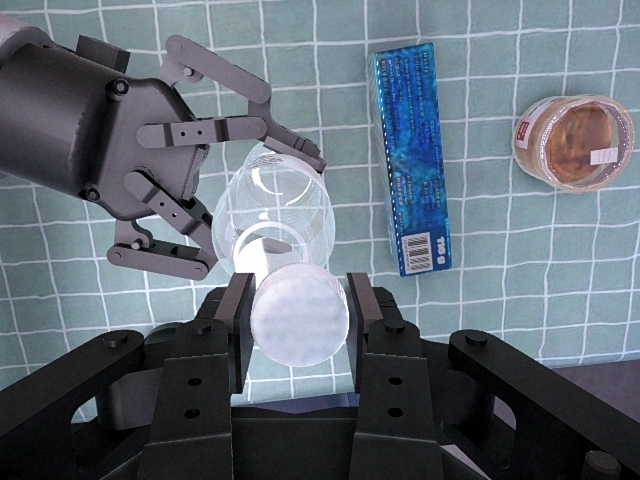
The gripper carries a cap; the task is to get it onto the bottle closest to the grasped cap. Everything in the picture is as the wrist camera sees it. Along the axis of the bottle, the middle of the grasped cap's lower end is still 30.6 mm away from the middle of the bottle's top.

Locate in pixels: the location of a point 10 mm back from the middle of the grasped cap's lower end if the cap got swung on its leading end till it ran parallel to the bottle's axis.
(300, 319)

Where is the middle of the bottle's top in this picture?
(269, 269)

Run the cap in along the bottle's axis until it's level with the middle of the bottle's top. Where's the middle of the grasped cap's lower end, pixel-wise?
(299, 271)

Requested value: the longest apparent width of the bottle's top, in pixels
68 px

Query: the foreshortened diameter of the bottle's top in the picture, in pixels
63 px

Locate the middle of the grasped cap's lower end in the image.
(300, 305)

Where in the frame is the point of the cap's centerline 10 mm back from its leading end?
(300, 319)

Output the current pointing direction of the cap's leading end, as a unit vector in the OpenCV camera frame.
[-0.04, -0.29, 0.96]

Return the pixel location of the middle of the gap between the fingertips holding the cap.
(300, 307)
